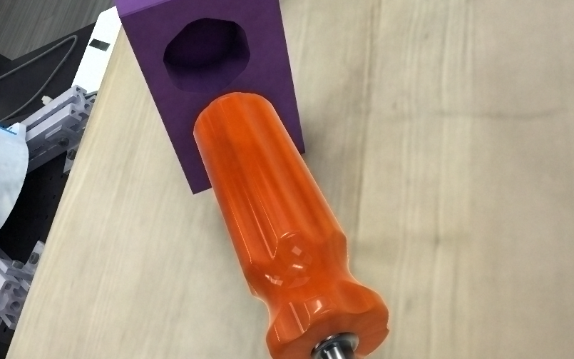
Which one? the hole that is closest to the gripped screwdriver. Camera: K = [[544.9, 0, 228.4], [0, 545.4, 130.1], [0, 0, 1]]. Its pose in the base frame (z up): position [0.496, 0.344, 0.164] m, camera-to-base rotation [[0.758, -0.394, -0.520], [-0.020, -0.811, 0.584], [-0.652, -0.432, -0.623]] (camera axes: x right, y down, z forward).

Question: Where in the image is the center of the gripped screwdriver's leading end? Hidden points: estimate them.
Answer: (231, 120)

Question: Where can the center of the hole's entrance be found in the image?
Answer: (207, 57)

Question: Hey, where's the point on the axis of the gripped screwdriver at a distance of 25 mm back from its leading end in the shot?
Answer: (254, 169)

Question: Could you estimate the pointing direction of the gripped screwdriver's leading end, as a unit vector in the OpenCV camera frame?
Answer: [-0.27, -0.62, 0.74]

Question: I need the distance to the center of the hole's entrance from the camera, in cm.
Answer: 20.0 cm

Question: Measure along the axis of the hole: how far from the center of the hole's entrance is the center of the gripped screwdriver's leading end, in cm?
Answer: 2.44 cm

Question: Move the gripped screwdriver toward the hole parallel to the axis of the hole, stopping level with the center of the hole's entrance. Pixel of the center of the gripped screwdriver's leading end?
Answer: (213, 80)

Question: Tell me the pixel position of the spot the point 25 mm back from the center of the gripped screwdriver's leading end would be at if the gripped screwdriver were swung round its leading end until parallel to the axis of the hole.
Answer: (254, 170)

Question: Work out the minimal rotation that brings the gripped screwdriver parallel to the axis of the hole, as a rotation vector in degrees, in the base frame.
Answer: [1, 0, 0]

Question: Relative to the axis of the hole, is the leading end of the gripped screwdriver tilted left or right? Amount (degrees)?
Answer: 0°

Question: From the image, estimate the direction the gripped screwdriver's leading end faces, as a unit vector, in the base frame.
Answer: [-0.34, 0.94, -0.01]

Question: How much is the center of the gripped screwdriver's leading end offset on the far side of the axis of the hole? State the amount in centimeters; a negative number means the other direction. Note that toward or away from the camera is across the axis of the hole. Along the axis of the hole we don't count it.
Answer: 1.08

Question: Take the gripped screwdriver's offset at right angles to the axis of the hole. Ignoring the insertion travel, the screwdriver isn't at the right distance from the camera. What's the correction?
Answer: Bring it closer to the camera.

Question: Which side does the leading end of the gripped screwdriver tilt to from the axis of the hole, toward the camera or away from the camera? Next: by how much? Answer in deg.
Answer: 1° away

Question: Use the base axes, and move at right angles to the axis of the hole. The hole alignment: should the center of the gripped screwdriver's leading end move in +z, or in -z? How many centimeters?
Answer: 0.92 cm +z

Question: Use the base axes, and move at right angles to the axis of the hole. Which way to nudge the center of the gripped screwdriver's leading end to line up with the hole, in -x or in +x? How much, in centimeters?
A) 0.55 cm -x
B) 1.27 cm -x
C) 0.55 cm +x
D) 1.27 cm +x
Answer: C

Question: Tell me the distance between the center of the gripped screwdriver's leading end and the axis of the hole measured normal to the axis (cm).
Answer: 1.09
